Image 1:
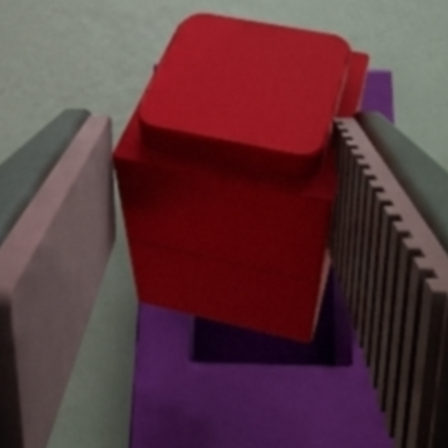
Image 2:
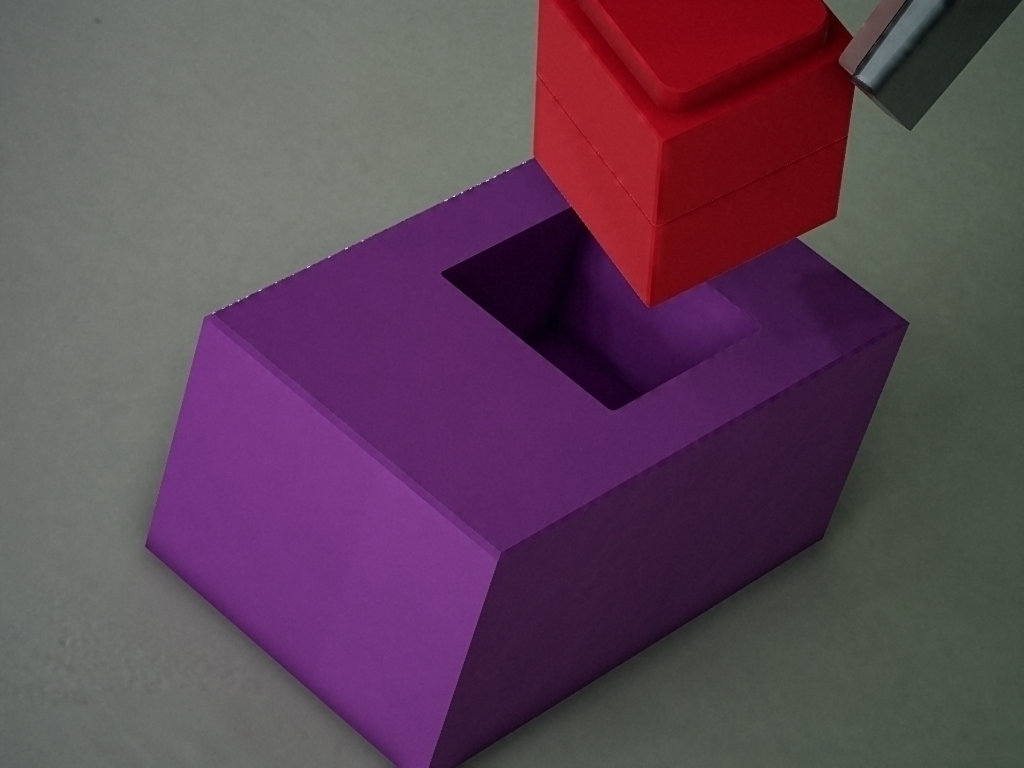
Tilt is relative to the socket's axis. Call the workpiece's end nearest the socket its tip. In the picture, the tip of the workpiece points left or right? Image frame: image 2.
right
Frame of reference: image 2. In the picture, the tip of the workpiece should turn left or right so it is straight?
left
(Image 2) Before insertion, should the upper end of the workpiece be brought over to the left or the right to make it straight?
right
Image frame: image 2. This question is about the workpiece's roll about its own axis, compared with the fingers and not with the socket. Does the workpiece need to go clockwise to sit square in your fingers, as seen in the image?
No
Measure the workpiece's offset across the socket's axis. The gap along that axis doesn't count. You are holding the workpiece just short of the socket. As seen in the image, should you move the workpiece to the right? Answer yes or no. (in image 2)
No
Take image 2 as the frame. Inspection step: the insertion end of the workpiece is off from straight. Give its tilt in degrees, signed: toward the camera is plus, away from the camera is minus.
-18°
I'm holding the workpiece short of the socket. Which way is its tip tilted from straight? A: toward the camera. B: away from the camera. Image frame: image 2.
B
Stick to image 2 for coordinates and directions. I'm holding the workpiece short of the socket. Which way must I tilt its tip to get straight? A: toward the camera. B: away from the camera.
A
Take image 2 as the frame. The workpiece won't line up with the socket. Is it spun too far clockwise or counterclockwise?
It's spun 14° too far clockwise.
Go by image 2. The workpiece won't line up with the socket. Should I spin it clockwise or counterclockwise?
Spin it 14° counterclockwise.
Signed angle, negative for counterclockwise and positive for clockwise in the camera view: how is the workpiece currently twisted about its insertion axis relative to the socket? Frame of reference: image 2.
14°
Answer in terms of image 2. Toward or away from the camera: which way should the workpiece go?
Away from the camera
